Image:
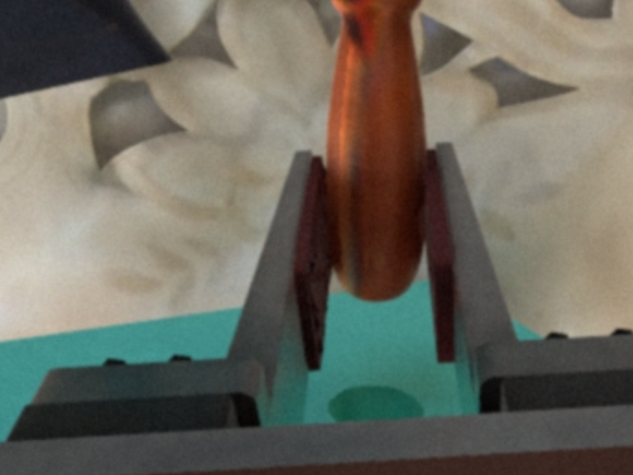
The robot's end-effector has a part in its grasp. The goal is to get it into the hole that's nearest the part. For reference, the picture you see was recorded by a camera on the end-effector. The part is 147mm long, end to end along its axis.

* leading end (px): (376,294)
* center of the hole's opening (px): (376,409)
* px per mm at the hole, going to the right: 4.4
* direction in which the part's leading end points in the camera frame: [-0.02, 0.92, 0.40]
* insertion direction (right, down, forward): [-0.09, 0.94, 0.32]
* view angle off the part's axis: 63 degrees
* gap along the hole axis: 0.0289 m
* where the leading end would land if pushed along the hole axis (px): (366,414)
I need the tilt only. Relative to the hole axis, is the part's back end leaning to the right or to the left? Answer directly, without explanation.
left
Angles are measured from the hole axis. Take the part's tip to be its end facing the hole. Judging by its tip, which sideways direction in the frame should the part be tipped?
Left
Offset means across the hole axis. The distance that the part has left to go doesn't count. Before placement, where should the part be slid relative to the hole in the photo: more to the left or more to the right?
It should be slid more to the right.
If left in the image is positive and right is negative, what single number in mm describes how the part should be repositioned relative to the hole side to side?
-2.1 mm
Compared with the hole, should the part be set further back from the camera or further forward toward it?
Further back
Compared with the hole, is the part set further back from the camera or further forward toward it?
Further forward
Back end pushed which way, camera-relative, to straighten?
Away from the camera.
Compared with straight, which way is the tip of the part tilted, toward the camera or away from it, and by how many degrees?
Away from the camera, 5°
